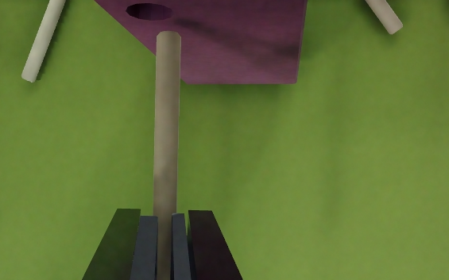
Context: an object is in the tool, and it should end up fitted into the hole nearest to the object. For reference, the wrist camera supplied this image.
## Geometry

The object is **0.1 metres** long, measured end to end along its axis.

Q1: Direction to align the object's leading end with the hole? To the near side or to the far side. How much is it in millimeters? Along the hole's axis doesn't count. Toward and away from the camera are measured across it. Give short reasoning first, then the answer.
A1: Leading end at x=168, y=33, hole at x=149, y=12
Gap along the axis ≈ 2.9 mm
Pushed straight in, it lands at x=169, y=16
Its miss has a component of 3.0 px to the far side
Scale that way ≈ 2.07 px/mm
Offset = 3.0 / 2.07 = 1.4 mm
Answer: near side, 1.4 mm

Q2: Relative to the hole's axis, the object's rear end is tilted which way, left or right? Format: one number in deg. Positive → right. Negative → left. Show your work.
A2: Leading end at x=168, y=33
30 mm back along its center line: x=164, y=208
If it were straight, that would be at x=161, y=208
The difference has a component of 3.8 px right
At about 5.72 px/mm, that's 3.8 / 5.72 = 0.7 mm
Its rear end leans asin(0.7 / 30) = 1° that way, so its leading end points left
Answer: 1
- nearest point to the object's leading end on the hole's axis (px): x=149, y=29
